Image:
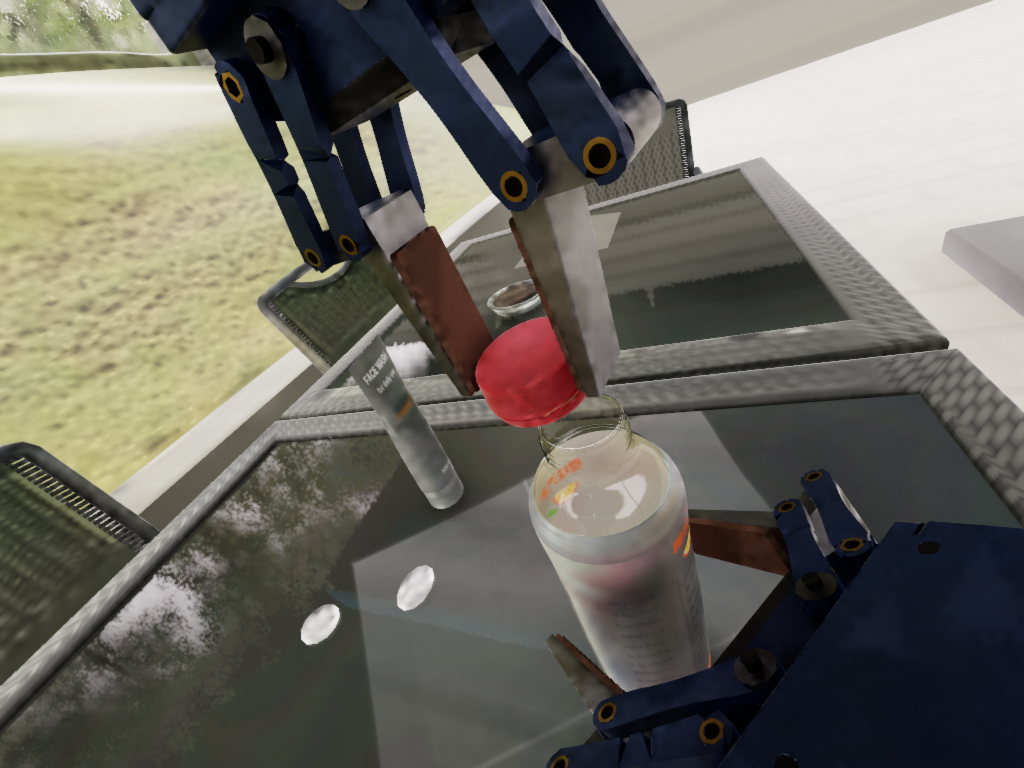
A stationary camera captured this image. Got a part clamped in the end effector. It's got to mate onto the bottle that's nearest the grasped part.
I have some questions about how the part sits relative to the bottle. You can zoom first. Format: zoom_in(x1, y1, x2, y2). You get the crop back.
zoom_in(420, 280, 670, 530)
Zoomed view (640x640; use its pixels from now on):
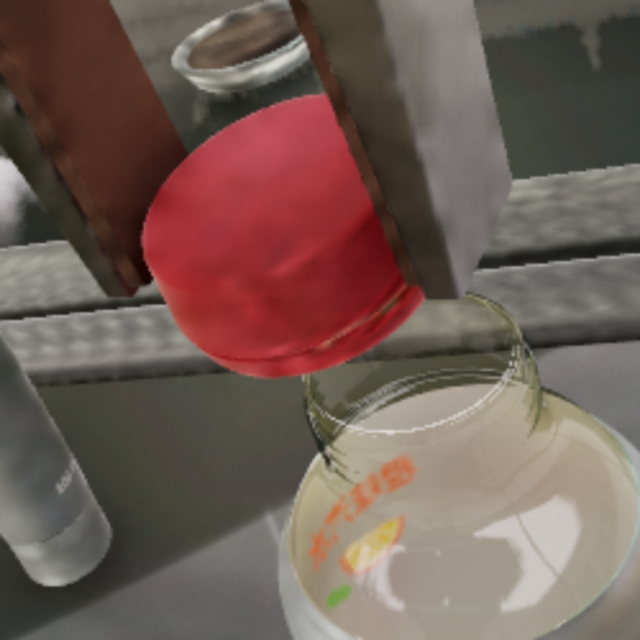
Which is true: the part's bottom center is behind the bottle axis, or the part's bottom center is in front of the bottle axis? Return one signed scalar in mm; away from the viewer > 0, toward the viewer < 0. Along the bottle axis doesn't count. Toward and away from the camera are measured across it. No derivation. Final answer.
9.9
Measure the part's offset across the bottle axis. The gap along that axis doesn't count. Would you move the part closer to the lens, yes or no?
Yes
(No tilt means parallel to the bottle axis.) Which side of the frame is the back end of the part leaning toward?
Left
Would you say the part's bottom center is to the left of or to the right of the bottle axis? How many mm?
8.0 mm left
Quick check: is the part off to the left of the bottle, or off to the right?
It's off to the left.
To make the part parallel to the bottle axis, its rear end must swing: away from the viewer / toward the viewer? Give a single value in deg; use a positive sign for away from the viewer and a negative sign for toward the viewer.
5.9
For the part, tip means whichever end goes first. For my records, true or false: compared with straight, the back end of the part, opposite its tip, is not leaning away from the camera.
True
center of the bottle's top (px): (409, 357)
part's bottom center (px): (319, 277)
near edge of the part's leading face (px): (348, 367)
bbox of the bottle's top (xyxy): [302, 289, 524, 437]
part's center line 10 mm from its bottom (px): (290, 224)
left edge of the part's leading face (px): (198, 331)
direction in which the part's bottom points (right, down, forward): [0.43, 0.69, 0.58]
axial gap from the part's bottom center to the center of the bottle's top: 10.2 mm
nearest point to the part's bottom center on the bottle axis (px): (390, 297)
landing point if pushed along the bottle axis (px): (339, 334)
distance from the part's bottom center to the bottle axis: 12.7 mm
